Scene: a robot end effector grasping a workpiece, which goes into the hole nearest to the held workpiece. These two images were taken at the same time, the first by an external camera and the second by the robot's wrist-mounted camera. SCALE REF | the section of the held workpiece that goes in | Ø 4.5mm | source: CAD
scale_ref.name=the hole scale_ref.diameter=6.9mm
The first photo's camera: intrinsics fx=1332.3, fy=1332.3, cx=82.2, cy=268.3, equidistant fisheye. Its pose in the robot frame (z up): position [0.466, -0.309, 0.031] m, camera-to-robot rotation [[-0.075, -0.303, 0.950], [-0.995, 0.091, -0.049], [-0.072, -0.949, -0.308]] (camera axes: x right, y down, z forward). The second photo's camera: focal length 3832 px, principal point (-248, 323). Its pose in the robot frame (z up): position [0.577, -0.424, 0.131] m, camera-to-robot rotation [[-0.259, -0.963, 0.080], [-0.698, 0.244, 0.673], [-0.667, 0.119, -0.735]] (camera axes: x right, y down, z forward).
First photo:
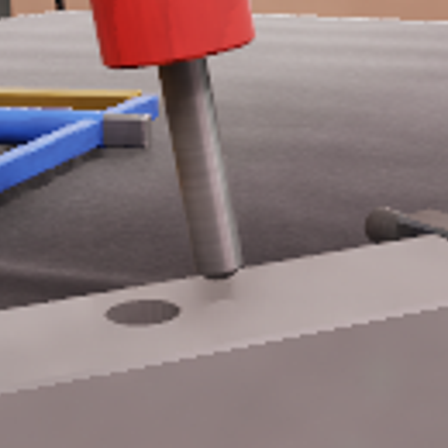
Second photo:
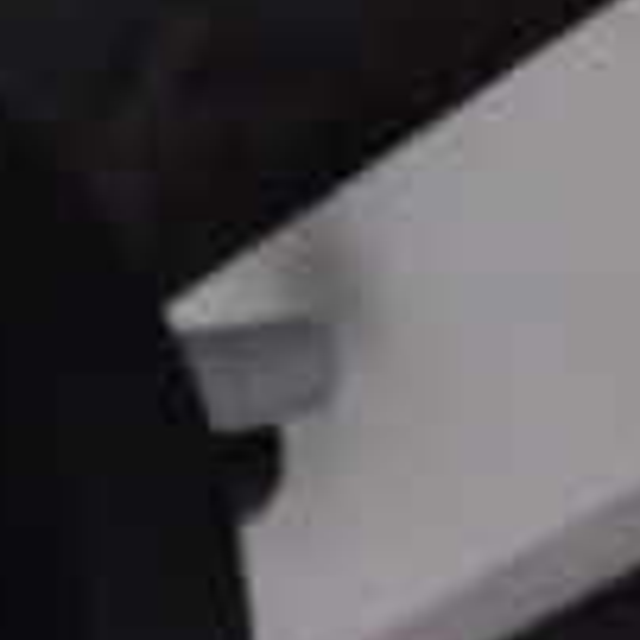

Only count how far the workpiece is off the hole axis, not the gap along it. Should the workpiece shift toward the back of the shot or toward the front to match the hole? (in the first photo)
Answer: Toward the front
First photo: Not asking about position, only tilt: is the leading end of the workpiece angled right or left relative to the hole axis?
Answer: right
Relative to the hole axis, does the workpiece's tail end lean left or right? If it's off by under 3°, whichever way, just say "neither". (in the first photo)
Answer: left
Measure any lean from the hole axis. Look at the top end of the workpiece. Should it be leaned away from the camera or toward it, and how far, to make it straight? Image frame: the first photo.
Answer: Toward the camera, 2 degrees
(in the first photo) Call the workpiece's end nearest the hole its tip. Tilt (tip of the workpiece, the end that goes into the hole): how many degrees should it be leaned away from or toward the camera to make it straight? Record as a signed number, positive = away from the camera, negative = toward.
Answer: 2°
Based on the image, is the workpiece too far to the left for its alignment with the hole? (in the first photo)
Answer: No
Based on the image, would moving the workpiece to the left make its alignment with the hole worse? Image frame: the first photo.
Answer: No
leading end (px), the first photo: (220, 275)
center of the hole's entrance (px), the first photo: (143, 312)
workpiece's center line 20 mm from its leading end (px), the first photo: (182, 64)
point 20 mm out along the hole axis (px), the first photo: (129, 95)
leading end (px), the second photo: (316, 364)
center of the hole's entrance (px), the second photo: (220, 451)
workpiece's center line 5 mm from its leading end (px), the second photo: (238, 375)
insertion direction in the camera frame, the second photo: [0.67, -0.12, 0.74]
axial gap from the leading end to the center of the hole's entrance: 0.20 cm
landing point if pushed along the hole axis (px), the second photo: (340, 358)
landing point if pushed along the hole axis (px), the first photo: (221, 295)
